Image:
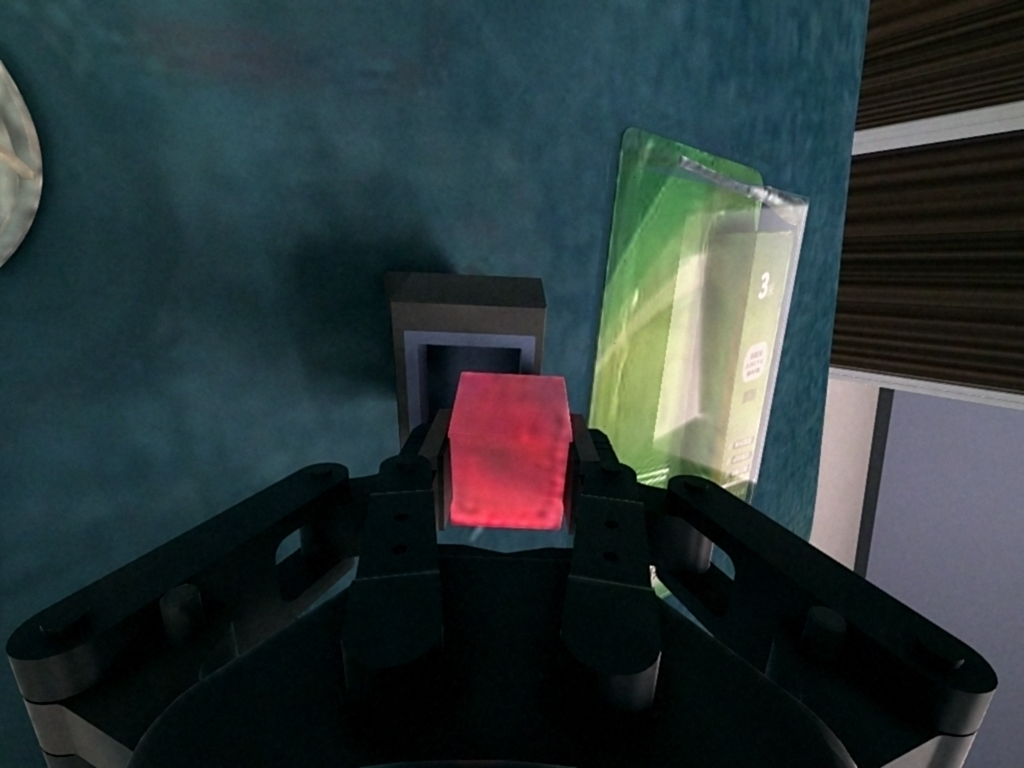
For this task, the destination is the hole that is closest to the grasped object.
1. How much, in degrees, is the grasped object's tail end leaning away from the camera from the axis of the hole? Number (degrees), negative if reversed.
5.6
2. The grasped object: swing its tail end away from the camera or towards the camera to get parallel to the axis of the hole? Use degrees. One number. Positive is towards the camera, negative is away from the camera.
5.6
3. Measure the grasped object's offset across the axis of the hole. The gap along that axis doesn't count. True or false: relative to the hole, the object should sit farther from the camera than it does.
False
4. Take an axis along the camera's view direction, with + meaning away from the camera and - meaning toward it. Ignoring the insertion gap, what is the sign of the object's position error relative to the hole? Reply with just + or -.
+
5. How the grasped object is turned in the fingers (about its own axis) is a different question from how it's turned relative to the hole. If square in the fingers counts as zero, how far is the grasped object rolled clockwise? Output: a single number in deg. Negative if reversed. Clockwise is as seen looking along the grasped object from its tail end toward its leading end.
0.9
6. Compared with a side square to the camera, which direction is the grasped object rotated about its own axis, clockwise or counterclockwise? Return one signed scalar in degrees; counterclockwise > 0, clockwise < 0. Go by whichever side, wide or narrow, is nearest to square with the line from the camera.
-0.5
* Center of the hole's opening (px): [469, 395]
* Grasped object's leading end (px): [510, 417]
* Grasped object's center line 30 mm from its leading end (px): [508, 475]
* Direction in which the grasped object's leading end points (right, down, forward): [0.02, -0.52, 0.85]
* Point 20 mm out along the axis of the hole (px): [463, 423]
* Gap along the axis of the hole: 5 mm
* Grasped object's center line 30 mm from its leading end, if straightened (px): [509, 468]
